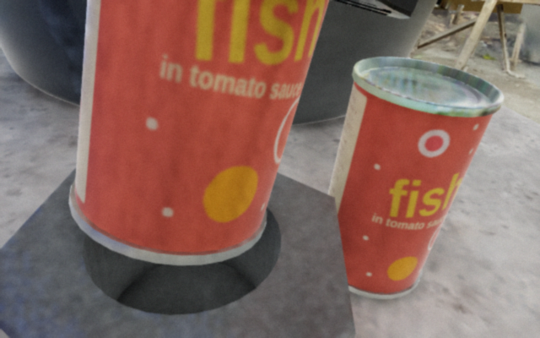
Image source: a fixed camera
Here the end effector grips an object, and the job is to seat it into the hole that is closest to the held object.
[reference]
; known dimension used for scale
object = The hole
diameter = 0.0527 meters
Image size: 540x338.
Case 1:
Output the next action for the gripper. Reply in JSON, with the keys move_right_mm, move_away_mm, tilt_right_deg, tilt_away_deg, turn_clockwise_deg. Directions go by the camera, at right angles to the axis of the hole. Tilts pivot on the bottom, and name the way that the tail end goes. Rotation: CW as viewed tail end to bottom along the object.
{"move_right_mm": 3.2, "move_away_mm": -3.3, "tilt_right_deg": -11, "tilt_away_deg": -7, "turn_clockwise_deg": 0}
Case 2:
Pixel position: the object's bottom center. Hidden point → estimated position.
(174, 203)
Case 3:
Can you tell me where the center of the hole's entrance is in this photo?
(187, 232)
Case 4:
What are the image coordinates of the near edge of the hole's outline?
(191, 313)
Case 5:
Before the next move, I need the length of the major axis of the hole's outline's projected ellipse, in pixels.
199 px
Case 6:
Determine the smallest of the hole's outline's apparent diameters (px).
135 px
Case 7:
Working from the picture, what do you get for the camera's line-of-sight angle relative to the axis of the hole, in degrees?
47.5 degrees
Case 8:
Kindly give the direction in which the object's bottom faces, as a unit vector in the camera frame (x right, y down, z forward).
[-0.26, 0.88, 0.39]
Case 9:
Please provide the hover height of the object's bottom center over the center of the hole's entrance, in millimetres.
8 mm
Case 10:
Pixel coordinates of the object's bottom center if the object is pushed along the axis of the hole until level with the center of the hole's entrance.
(175, 225)
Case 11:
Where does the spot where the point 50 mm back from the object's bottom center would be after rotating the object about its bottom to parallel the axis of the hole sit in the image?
(165, 7)
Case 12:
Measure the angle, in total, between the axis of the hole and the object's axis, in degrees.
12.8 degrees
